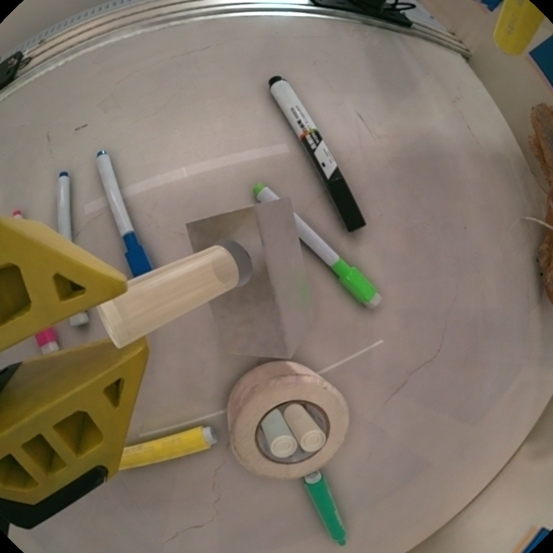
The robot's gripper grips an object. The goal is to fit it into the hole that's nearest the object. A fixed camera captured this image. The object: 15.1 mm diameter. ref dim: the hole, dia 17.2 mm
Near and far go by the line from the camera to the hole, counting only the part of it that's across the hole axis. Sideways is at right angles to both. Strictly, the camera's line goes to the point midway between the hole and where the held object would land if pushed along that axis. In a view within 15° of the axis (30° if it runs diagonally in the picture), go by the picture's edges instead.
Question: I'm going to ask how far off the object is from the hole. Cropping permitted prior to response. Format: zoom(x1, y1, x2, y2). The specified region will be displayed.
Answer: zoom(40, 160, 300, 420)
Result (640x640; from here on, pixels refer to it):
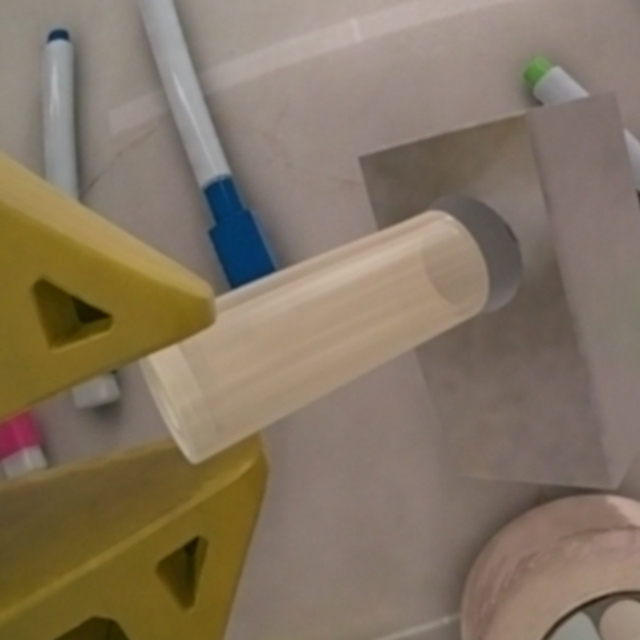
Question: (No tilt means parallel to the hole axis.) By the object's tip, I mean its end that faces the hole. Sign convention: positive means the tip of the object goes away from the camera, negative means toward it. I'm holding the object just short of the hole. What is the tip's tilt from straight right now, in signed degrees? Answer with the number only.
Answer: -15
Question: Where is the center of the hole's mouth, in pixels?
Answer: (466, 256)
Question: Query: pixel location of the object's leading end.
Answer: (449, 265)
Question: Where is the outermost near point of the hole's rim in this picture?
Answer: (512, 229)
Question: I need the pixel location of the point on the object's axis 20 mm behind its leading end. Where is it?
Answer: (322, 323)
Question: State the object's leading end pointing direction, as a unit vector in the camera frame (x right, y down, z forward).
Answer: [0.62, -0.36, 0.70]
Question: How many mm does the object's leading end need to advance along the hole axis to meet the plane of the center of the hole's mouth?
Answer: 4.0 mm
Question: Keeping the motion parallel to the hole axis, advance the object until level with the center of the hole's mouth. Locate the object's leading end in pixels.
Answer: (465, 255)
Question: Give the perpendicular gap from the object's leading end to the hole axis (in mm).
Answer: 0.2
